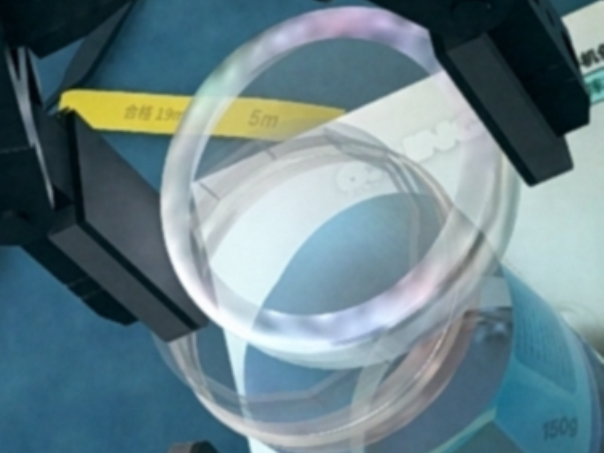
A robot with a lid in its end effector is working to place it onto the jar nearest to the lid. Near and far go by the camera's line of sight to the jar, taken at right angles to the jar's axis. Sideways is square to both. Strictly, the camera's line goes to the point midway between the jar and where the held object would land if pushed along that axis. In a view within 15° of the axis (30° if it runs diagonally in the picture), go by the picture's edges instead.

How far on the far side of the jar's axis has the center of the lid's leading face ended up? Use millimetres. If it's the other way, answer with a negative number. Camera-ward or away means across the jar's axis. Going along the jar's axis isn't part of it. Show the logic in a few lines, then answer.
Leading end at (347, 196), jar at (280, 259)
Gap along the axis ≈ 13.4 mm
Pushed straight on, it lands at (381, 227)
Its miss has a component of 53.8 px toward the camera
Scale that way ≈ 5.14 px/mm
Offset = 53.8 / 5.14 = 10.5 mm
Answer: -10.5
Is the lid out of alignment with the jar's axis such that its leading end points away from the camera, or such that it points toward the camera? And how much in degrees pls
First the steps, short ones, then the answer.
If it were straight, the lid would be seen about 33° from end-on
It's seen about 28° from end-on
Its rear end leans 33 - 28 = 5° toward the camera, so its leading end points away from the camera
Answer: 5° away
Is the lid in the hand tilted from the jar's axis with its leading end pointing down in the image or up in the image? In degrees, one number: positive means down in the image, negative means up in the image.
-2
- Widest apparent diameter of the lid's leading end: 356 px
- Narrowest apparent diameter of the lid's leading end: 312 px
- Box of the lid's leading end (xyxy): [189, 29, 520, 368]
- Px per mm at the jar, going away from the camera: 5.0
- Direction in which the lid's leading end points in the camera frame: [0.48, 0.26, 0.84]
